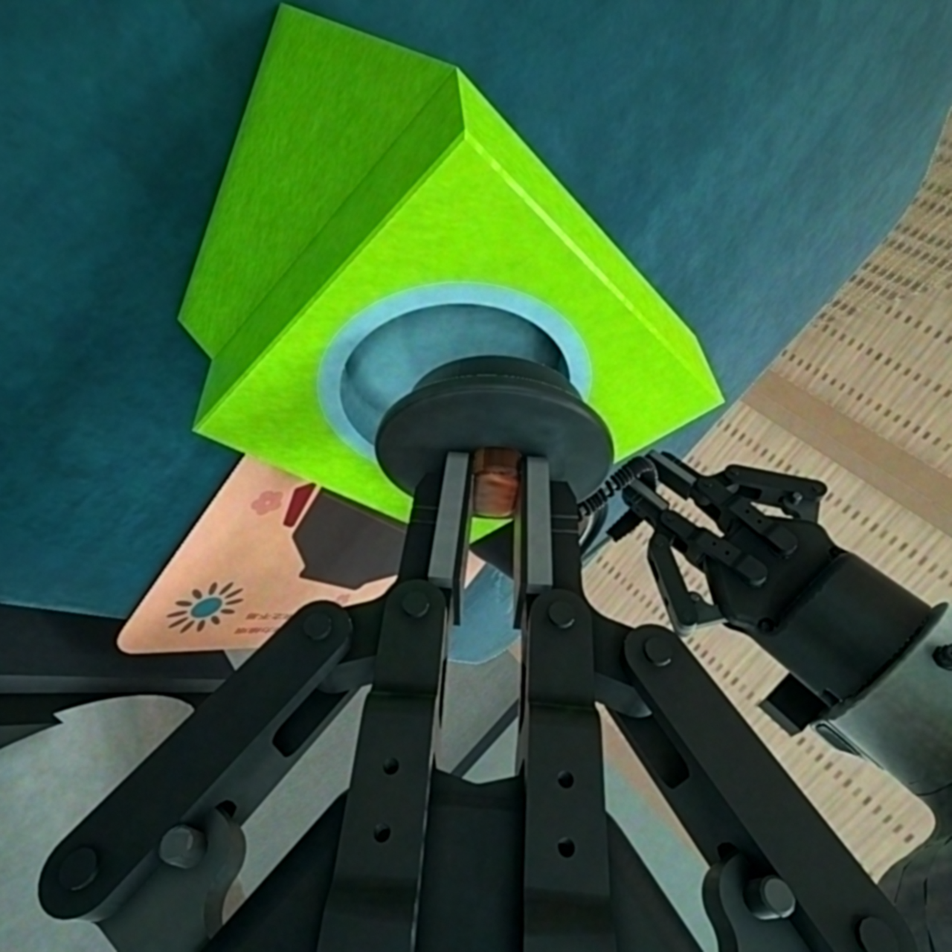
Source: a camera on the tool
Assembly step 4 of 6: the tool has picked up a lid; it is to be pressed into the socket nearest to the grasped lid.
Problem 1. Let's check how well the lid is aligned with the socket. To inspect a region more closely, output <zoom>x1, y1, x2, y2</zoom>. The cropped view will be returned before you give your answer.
<zoom>220, 70, 710, 560</zoom>
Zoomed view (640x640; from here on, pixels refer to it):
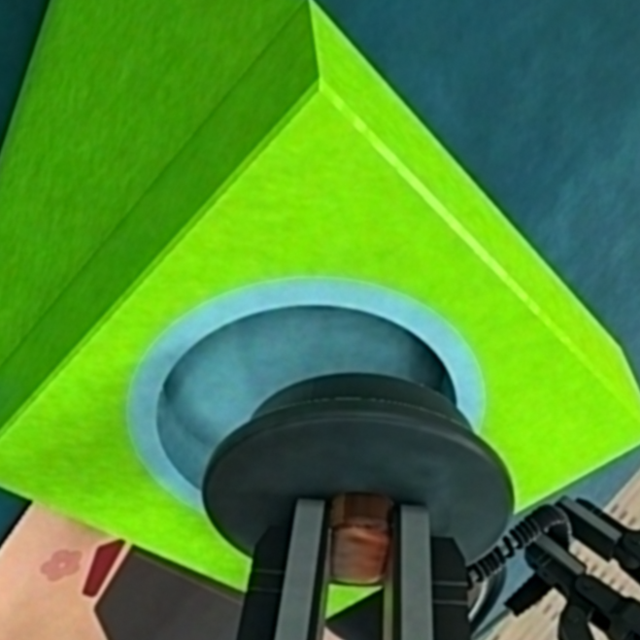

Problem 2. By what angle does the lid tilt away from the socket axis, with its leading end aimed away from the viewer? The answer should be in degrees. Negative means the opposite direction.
-4

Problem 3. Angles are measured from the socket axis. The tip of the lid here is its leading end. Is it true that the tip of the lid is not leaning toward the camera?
No

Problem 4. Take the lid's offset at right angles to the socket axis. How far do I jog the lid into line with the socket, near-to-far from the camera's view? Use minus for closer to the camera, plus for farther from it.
-4 mm

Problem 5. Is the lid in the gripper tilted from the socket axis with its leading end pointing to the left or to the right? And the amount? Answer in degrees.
right, 8 deg

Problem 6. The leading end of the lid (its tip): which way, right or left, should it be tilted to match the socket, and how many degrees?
Left, 8°
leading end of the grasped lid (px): [359, 453]
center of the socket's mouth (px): [308, 428]
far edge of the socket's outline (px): [320, 517]
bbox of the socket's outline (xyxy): [155, 305, 456, 518]
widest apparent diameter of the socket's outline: 301 px
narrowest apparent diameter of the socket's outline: 213 px
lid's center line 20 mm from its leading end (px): [355, 533]
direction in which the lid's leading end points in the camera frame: [0.06, -0.85, 0.53]
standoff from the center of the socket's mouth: 5 mm
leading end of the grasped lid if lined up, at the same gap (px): [309, 446]
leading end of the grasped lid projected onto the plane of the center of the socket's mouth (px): [357, 435]
